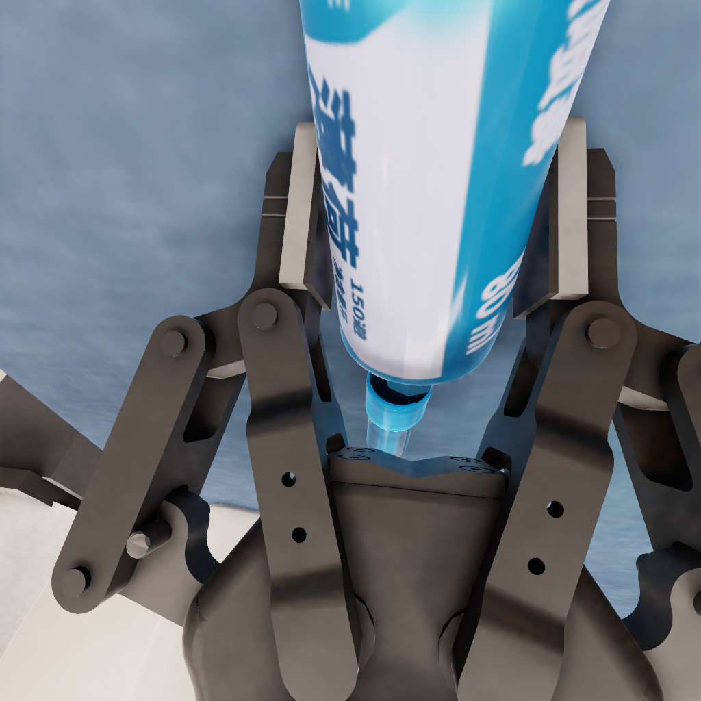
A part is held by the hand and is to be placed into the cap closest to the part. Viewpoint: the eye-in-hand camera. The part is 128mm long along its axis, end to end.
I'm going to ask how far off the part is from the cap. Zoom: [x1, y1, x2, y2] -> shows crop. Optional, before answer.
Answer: [290, 220, 550, 480]
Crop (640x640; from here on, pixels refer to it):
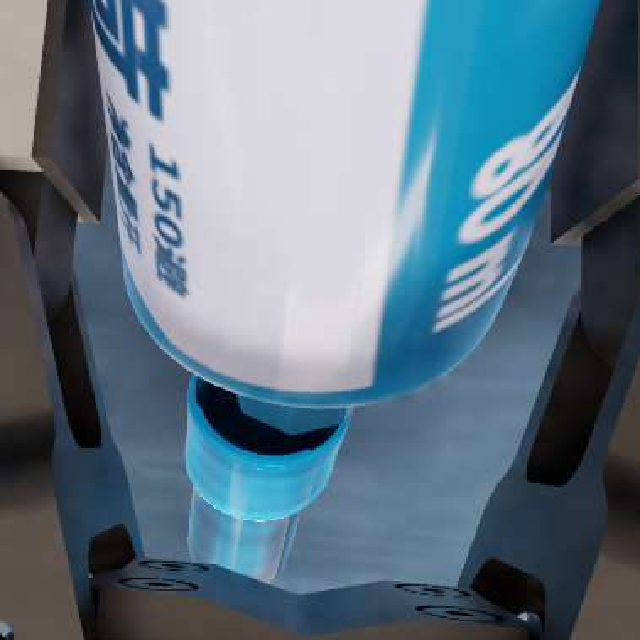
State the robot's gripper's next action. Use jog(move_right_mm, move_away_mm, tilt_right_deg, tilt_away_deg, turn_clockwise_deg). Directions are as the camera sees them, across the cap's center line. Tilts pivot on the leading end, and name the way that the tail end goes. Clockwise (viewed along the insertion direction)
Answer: jog(-3.0, -2.2, 5, 1, 0)
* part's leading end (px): (296, 378)
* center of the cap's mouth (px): (270, 391)
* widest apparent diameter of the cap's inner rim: 148 px
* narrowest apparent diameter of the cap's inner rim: 116 px
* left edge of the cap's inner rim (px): (199, 375)
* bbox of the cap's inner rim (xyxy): [197, 335, 344, 453]
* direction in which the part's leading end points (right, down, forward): [0.06, 0.64, 0.76]
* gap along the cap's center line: 1.3 mm
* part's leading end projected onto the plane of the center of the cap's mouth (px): (294, 384)
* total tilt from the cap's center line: 5°
